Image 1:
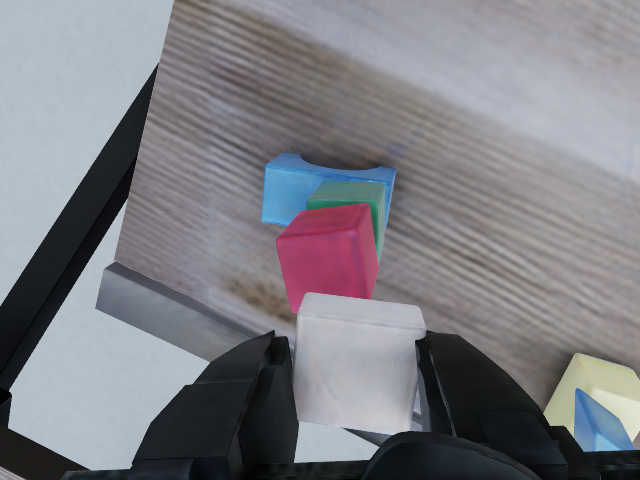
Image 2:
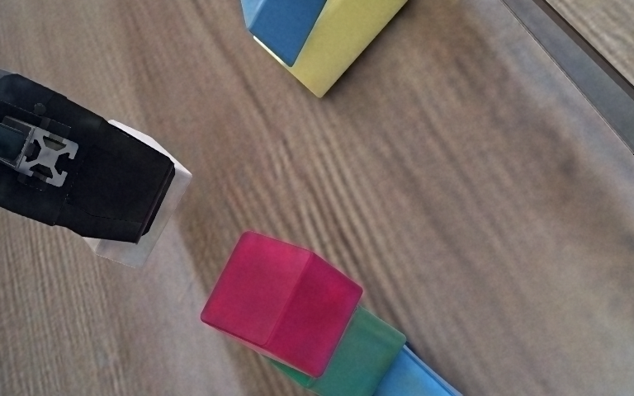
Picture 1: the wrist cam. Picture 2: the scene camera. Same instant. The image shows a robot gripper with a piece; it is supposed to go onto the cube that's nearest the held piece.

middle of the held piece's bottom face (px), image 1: [355, 347]
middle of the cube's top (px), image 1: [321, 274]
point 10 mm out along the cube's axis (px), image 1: [315, 287]
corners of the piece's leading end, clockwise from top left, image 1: [305, 290], [420, 304], [404, 403], [296, 387]
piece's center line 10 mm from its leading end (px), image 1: [355, 366]
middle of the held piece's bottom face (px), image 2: [147, 202]
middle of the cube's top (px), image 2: [252, 285]
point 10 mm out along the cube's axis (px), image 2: [230, 272]
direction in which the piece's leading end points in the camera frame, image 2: [0.72, 0.33, 0.61]
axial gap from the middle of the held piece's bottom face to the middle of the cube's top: 34.4 mm
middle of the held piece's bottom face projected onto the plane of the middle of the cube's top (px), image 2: [226, 250]
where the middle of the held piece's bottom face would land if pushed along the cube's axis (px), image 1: [371, 289]
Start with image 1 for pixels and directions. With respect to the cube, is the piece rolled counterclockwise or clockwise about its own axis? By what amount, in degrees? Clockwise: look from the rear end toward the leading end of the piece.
14.6 degrees clockwise
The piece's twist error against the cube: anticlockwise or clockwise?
The twist error is clockwise.
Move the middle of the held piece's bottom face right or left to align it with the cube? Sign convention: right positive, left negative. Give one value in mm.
-17.6
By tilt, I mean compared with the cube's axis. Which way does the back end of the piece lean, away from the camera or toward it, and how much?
Toward the camera, 10.9 degrees.
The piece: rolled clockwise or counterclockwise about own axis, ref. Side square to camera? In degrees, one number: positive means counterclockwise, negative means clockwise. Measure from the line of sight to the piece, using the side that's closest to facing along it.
-3.9
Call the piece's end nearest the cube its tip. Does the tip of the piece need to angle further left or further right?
Further right
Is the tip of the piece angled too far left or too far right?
Too far left
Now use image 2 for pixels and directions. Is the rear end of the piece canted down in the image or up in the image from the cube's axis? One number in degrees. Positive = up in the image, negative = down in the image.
-8.6
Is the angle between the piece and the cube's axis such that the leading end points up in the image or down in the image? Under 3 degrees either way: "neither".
up
